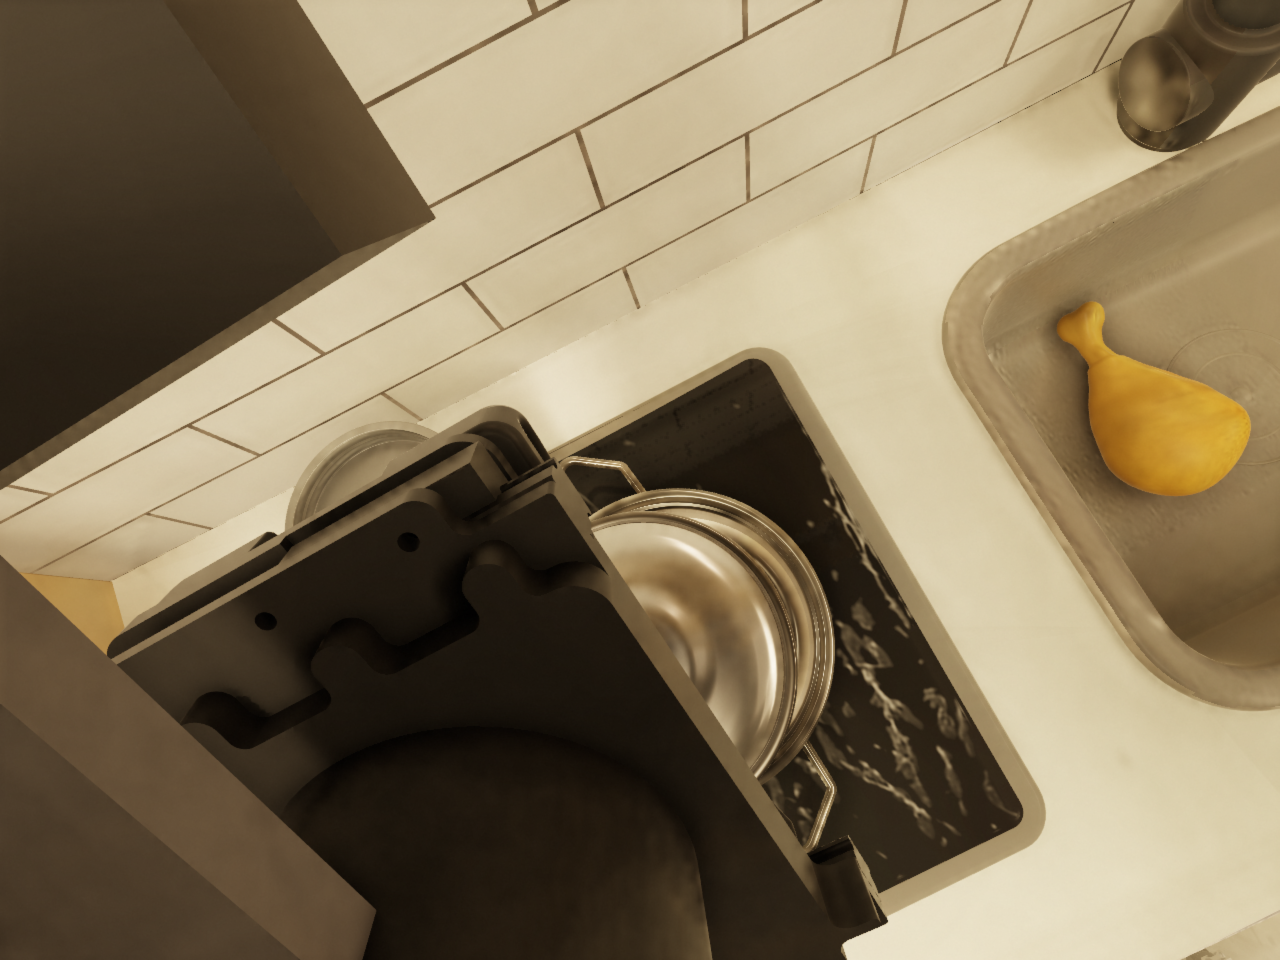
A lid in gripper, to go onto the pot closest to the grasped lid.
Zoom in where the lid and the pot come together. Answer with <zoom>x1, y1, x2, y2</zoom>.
<zoom>250, 220, 990, 960</zoom>
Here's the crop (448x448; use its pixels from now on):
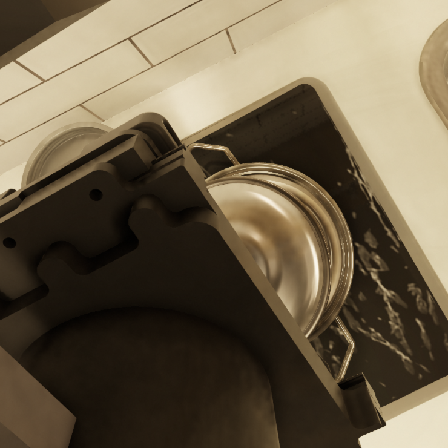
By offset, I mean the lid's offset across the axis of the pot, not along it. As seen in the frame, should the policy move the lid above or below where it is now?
Above
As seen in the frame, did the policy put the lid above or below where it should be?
Below
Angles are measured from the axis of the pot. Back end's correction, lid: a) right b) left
a
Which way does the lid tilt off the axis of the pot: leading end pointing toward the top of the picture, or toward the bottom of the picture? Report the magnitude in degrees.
up, 2 deg
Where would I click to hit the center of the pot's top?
(256,255)
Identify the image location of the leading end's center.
(236,268)
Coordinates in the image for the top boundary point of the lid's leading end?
(236,176)
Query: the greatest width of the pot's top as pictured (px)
195 px
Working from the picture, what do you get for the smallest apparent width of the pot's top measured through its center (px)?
187 px
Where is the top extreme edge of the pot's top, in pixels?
(256,161)
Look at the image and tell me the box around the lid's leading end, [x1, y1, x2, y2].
[150, 177, 331, 368]
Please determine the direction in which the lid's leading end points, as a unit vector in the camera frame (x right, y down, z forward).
[0.25, 0.17, 0.95]
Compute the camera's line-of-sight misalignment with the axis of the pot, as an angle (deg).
6 deg
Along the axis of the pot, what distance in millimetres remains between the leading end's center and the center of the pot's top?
Hard to tell when looking along the axis: roughly 13 to 39 mm. A side view would help.
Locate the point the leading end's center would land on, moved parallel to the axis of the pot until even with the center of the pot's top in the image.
(241,268)
